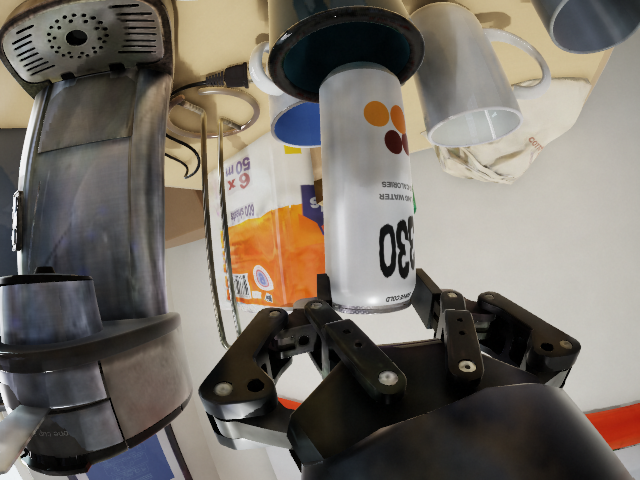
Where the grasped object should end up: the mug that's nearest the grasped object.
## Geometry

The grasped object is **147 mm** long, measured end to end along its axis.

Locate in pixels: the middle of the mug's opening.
[347, 66]
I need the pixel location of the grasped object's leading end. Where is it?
[358, 80]
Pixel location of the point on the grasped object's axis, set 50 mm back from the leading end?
[366, 147]
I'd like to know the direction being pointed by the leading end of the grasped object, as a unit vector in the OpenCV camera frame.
[-0.05, -1.00, 0.03]
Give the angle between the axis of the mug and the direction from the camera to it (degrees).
53 deg
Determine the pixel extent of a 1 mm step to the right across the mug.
1.5
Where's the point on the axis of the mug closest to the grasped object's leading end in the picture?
[349, 72]
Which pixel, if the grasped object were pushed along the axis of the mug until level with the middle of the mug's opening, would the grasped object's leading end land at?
[357, 73]
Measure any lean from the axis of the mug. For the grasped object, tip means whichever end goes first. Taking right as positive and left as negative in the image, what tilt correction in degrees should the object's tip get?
-5°
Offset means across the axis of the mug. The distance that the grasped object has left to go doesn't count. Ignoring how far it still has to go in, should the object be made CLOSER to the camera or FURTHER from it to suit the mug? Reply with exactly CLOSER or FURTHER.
CLOSER
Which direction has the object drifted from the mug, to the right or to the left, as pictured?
It has drifted to the right.
